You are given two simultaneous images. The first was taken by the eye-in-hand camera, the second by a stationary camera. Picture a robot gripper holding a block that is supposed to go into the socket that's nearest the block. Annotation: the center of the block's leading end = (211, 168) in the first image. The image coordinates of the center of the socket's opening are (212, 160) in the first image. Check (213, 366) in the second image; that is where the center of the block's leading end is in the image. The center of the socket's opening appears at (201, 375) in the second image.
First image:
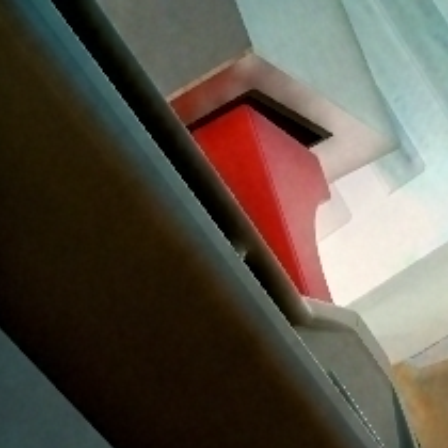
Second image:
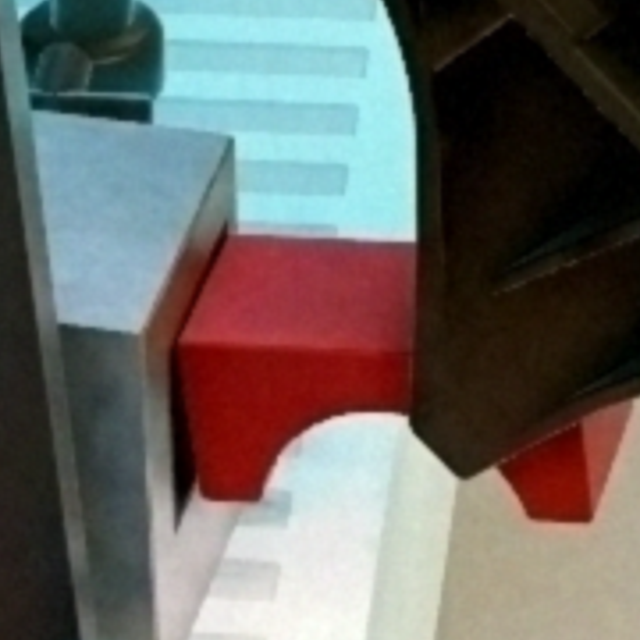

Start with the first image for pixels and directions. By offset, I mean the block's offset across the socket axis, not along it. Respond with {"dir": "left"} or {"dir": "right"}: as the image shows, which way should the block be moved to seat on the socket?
{"dir": "right"}
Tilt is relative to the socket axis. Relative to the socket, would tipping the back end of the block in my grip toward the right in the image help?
Yes
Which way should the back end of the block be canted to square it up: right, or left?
It should be canted right.
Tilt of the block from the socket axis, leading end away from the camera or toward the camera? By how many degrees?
Away, 5°
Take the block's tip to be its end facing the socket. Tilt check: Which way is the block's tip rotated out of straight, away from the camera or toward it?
The tip is rotated 5° away from the camera.
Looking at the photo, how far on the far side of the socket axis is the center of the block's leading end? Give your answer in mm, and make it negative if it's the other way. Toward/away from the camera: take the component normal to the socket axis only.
-1.9
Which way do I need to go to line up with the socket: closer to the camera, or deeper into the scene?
Deeper into the scene.
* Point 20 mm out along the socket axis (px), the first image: (249, 262)
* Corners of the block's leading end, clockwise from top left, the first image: (95, 182), (244, 100), (318, 154), (183, 223)
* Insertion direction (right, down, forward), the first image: [-0.32, -0.92, 0.24]
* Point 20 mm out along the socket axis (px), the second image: (330, 392)
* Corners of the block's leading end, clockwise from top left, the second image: (227, 230), (252, 388), (199, 502), (173, 342)
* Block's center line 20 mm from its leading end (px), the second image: (342, 372)
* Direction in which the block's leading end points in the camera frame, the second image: [-0.95, -0.06, 0.29]
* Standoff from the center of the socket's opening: 2.0 mm
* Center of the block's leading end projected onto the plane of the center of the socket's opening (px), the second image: (200, 364)
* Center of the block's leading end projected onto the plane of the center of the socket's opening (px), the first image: (207, 157)
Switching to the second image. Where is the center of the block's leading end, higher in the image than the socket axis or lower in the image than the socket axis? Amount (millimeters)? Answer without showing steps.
Higher, 1.7 mm
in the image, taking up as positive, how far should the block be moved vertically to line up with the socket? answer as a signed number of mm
-1.7 mm
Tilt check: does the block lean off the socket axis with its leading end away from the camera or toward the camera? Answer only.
Away
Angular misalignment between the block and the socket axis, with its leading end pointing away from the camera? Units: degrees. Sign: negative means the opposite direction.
4
